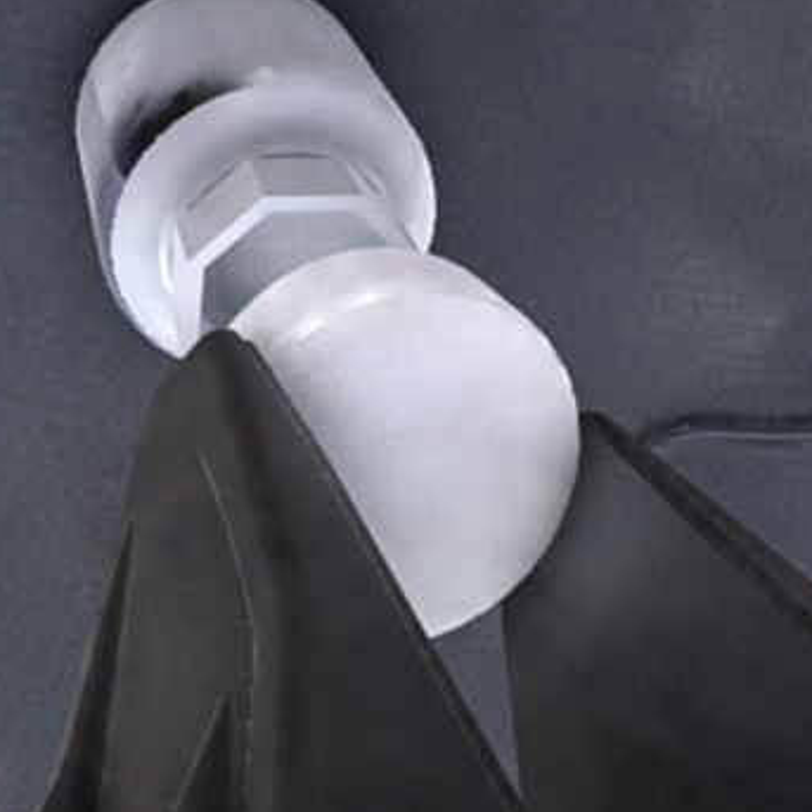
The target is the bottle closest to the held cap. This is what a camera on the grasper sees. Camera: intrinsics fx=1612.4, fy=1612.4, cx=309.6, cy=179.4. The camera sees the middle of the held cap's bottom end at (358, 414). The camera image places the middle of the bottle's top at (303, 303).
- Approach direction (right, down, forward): [-0.22, -0.43, 0.88]
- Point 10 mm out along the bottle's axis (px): (330, 366)
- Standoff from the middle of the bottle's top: 18.5 mm
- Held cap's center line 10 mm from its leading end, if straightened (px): (393, 495)
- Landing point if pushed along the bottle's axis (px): (306, 293)

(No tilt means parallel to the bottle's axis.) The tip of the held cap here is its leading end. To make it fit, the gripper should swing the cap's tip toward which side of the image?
Right

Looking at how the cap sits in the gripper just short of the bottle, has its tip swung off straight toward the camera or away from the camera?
Its tip has swung 9° away from the camera.

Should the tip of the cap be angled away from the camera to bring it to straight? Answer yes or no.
no

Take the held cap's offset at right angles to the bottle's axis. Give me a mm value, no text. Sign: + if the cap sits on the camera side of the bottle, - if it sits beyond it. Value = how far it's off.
0.8

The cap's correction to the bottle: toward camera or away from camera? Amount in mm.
Away from camera, 0.8 mm.
